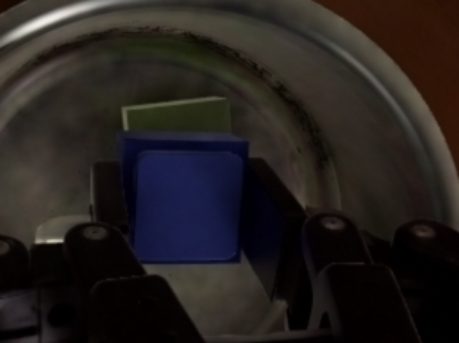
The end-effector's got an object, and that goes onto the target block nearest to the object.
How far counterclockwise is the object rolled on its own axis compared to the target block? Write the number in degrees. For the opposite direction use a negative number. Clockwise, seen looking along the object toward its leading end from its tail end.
-8
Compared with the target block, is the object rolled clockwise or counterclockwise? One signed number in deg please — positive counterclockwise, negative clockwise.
-8
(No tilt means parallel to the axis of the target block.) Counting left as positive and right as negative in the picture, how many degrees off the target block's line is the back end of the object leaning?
-2°
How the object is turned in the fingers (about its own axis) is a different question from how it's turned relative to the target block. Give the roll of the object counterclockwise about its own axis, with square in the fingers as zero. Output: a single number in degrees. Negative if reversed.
-1
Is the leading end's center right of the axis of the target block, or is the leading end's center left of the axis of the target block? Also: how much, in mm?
left, 6.3 mm
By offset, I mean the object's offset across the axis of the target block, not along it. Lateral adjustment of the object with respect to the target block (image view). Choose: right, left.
Right
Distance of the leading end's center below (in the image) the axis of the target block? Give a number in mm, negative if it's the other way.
6.3
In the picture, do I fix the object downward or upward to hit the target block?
Fix it upward in the picture.
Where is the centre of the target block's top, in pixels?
(183, 156)
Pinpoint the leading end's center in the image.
(170, 188)
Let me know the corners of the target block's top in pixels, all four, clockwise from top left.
(125, 109), (229, 98), (237, 201), (135, 214)
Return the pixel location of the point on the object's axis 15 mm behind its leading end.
(181, 200)
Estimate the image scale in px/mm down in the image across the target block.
3.3
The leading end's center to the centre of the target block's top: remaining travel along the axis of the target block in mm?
Can't tell exactly from nearly end-on: probably 13 to 34 mm. A side view would help.
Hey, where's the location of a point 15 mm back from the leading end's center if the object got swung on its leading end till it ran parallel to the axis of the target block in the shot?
(179, 199)
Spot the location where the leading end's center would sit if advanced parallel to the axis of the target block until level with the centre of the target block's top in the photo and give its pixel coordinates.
(162, 177)
